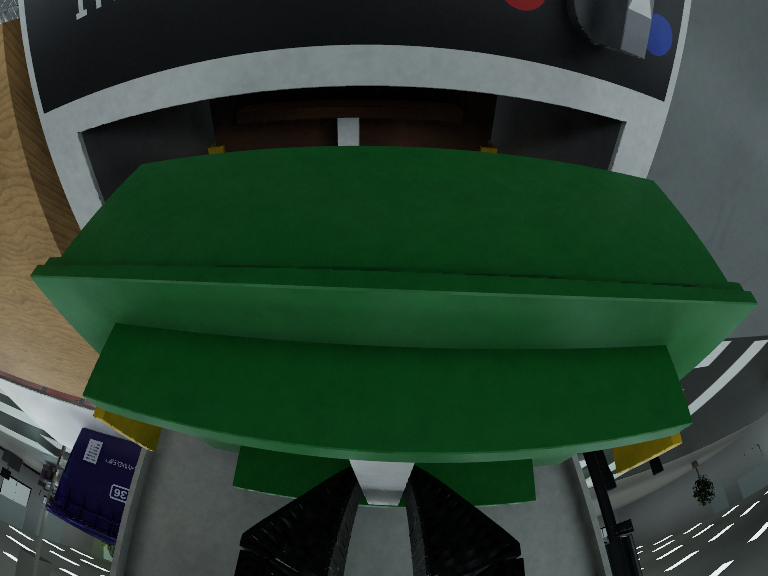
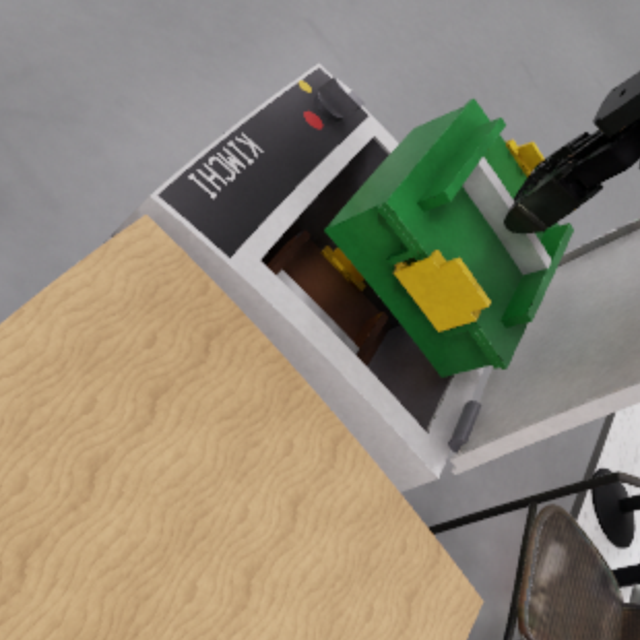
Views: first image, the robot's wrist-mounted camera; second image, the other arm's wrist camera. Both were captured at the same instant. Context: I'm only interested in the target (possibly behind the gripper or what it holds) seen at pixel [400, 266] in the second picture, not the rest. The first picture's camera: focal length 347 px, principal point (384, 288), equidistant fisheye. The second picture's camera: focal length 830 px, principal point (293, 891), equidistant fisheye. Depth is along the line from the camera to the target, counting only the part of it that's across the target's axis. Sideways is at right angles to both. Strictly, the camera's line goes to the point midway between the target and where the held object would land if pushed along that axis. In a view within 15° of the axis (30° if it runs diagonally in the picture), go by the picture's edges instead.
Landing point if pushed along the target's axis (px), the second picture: (407, 254)
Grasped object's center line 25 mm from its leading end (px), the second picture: (453, 234)
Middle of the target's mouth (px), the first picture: (345, 269)
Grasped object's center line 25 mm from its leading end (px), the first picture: (390, 346)
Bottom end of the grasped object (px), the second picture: (427, 243)
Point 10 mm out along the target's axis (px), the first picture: (344, 282)
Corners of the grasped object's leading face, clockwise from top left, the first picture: (141, 163), (653, 180), (536, 375), (244, 363)
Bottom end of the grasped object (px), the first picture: (392, 298)
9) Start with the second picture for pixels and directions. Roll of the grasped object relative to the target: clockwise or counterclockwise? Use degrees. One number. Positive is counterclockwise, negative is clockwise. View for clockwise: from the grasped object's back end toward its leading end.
1
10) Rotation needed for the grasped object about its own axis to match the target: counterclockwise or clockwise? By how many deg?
1° clockwise
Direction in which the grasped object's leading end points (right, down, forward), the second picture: [-0.68, -0.17, 0.71]
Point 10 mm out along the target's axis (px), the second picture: (409, 261)
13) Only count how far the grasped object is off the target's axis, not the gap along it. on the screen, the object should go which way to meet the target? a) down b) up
a
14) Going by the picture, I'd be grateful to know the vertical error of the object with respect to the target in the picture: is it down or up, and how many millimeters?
Up, 5.7 mm
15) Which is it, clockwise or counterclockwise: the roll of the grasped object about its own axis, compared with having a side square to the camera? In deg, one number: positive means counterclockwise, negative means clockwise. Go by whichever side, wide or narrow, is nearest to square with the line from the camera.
20
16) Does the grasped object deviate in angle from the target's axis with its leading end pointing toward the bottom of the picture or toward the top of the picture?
Up
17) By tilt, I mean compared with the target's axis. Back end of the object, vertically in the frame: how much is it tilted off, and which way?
7°, down
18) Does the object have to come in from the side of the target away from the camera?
Yes
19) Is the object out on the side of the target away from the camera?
Yes
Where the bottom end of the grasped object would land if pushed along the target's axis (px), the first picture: (389, 268)
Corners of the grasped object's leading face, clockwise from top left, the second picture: (413, 128), (506, 257), (441, 378), (323, 230)
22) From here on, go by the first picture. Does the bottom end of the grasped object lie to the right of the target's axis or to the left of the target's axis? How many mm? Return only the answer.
22.3 mm right
